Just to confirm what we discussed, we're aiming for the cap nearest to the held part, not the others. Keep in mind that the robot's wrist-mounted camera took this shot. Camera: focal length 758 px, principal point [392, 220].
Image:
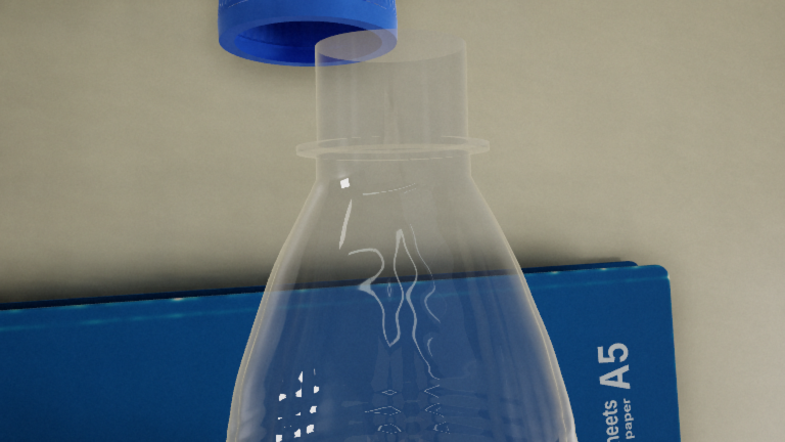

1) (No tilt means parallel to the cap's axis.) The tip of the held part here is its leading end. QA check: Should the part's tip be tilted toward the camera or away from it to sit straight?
The tip should be tilted 3.5° away from the camera.
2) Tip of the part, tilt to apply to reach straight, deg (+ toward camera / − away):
-3.5°
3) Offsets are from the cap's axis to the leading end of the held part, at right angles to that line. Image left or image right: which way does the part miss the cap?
Image right
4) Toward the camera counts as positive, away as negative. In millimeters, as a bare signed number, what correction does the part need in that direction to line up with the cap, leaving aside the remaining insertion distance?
-9
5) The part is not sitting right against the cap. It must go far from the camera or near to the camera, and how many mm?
Far from the camera, by 9 mm.
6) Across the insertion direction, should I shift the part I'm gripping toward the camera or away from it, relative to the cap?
I should shift it away from the camera.
